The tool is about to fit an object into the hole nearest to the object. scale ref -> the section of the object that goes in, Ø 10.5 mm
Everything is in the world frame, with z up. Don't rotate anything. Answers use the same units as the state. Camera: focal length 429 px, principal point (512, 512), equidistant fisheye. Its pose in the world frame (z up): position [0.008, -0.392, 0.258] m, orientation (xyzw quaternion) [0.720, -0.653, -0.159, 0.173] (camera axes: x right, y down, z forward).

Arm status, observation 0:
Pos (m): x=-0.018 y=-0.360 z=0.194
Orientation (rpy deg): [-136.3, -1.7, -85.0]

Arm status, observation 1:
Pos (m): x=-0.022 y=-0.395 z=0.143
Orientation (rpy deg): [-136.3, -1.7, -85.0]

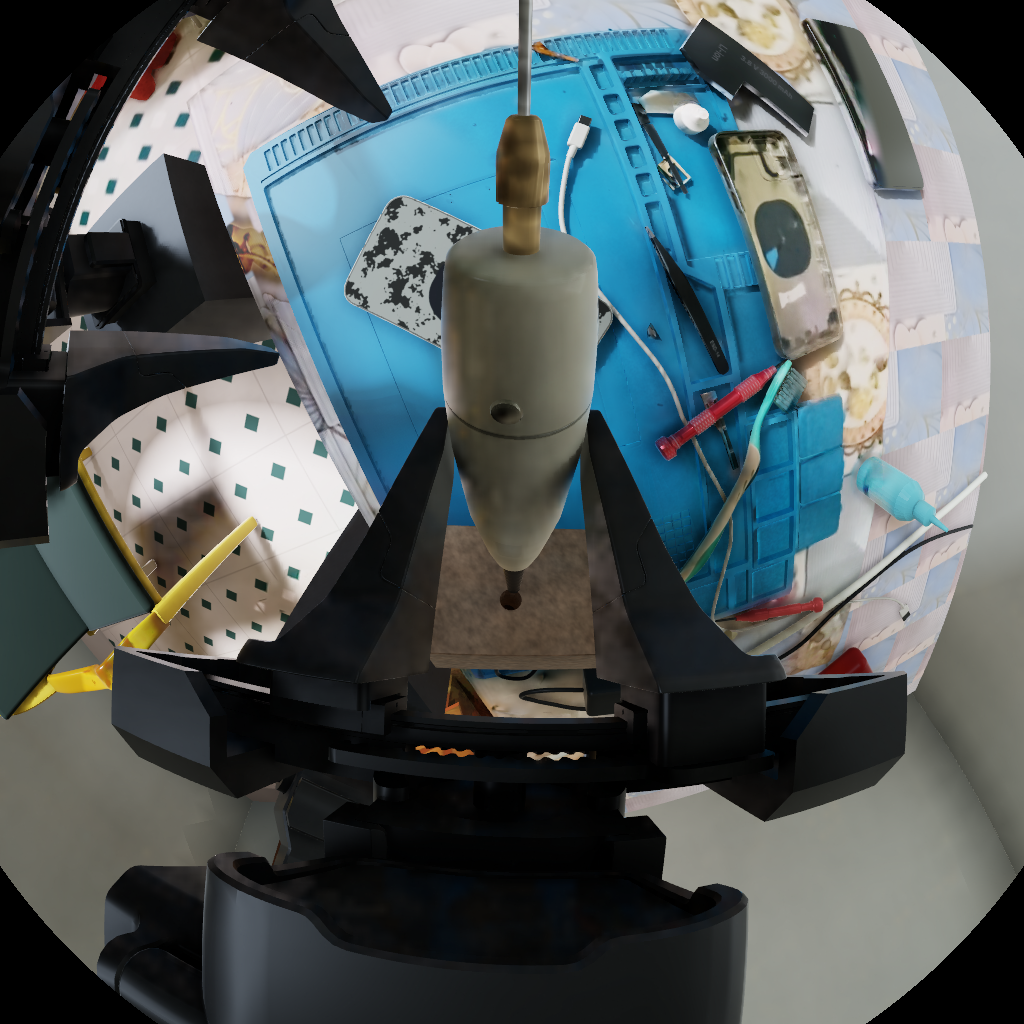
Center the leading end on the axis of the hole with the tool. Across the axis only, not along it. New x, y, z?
x=-0.024 y=-0.394 z=0.146
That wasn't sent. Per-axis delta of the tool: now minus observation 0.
x=-0.004 y=-0.035 z=-0.051
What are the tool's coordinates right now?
x=-0.022 y=-0.395 z=0.143
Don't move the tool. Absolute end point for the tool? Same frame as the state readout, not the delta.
x=-0.022 y=-0.395 z=0.143
